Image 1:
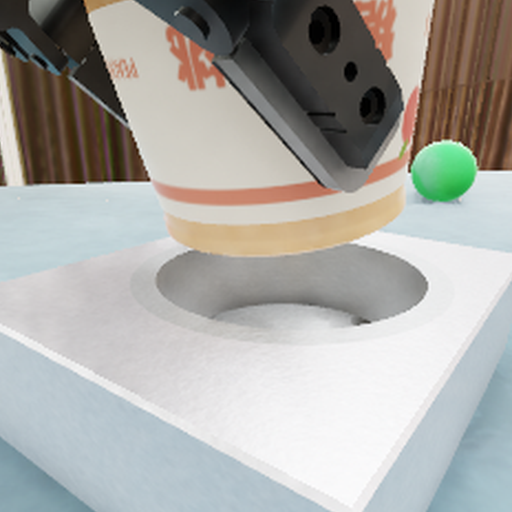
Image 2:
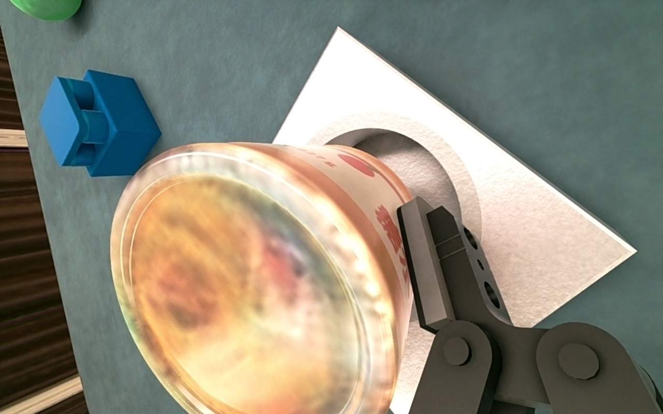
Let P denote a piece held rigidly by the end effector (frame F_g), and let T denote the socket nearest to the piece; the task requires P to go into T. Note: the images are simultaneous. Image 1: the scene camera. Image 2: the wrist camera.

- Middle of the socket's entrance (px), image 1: [291, 270]
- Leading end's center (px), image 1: [284, 208]
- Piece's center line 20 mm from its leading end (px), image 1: [277, 143]
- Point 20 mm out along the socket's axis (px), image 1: [292, 208]
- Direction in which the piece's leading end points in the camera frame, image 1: [0.11, 0.87, 0.48]
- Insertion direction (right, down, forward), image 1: [-0.02, 0.92, 0.38]
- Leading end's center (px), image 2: [335, 231]
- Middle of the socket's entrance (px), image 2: [366, 221]
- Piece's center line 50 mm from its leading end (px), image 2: [266, 286]
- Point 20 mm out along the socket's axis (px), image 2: [345, 228]
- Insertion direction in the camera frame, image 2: [0.52, -0.12, 0.84]
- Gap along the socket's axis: 18.9 mm
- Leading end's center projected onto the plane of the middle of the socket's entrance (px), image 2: [356, 224]
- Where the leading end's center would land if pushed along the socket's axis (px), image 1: [283, 265]
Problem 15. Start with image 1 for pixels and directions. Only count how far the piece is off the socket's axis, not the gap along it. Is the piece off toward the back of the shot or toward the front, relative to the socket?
Toward the back
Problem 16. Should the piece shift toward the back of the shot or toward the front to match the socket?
Toward the front
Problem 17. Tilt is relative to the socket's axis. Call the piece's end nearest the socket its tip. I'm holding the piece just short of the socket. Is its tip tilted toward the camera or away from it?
Away from the camera.
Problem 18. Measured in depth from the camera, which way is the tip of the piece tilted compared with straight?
Away from the camera
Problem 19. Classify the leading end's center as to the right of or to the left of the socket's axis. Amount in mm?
Left, 2.7 mm
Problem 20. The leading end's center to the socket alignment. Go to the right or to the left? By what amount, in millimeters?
Right, 2.7 mm
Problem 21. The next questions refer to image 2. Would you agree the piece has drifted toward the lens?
No
